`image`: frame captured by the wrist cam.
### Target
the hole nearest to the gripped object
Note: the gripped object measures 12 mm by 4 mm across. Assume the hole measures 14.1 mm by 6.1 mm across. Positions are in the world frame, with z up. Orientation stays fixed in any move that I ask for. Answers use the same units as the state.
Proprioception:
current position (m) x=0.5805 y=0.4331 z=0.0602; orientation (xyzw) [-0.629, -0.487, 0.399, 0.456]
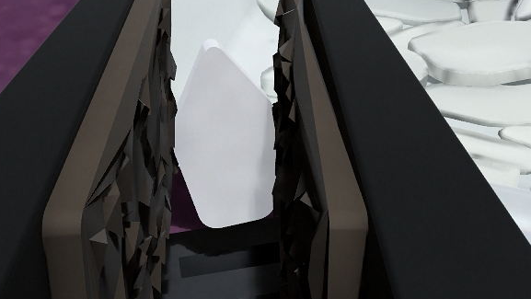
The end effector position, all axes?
x=0.5805 y=0.4331 z=0.0602

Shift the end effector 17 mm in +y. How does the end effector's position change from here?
x=0.0000 y=0.0170 z=0.0000

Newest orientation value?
[-0.629, -0.487, 0.399, 0.456]
